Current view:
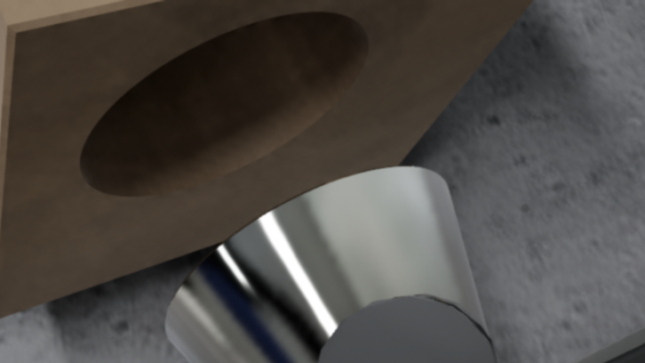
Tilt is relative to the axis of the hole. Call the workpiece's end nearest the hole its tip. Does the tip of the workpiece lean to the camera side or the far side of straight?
It leans to the far side, by 9.3°.

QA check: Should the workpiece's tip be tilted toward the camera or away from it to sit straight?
The tip should be tilted 9.3° toward the camera.
